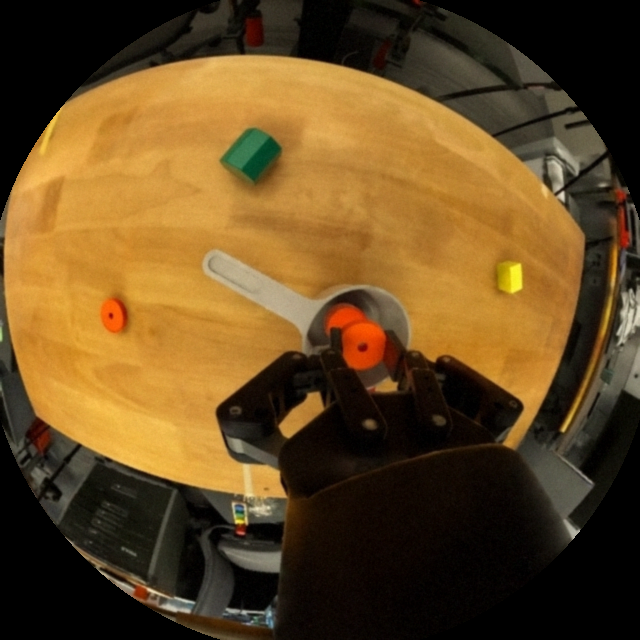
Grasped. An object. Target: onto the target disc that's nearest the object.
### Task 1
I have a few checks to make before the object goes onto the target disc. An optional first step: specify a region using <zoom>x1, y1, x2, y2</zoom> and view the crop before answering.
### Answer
<zoom>290, 270, 400, 380</zoom>
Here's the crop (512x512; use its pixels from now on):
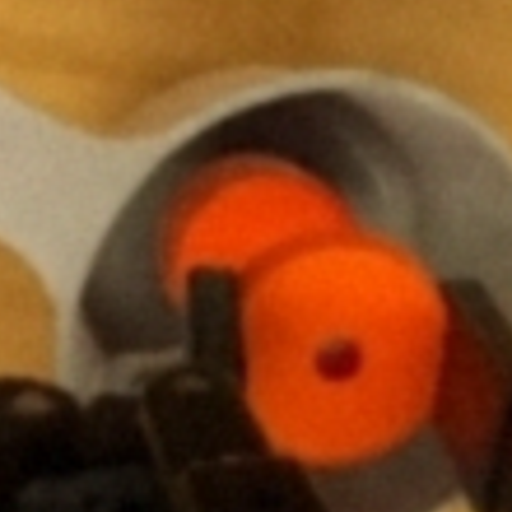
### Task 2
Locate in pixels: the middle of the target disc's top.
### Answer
[271, 270]
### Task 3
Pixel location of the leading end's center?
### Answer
[327, 334]
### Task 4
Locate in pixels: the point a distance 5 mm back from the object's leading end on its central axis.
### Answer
[332, 348]
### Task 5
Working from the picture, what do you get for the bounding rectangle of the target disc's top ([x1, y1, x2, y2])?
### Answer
[173, 173, 364, 361]
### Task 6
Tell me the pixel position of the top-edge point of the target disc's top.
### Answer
[274, 172]
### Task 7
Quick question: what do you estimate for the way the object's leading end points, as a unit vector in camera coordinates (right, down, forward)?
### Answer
[0.02, -0.36, 0.93]
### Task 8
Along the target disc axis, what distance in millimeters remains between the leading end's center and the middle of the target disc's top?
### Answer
34.1 mm
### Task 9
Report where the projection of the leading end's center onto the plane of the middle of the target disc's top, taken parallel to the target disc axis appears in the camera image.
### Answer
[273, 270]
